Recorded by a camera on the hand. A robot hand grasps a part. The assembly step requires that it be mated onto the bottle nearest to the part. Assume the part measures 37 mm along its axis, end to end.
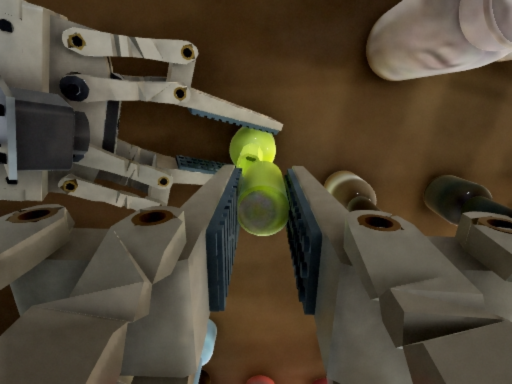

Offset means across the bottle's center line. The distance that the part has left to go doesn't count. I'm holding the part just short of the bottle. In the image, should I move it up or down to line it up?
up
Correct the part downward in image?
No
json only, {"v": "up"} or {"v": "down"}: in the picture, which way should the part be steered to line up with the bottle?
{"v": "up"}
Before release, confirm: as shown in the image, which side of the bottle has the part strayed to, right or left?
Right
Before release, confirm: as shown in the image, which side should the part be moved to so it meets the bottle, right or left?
Left
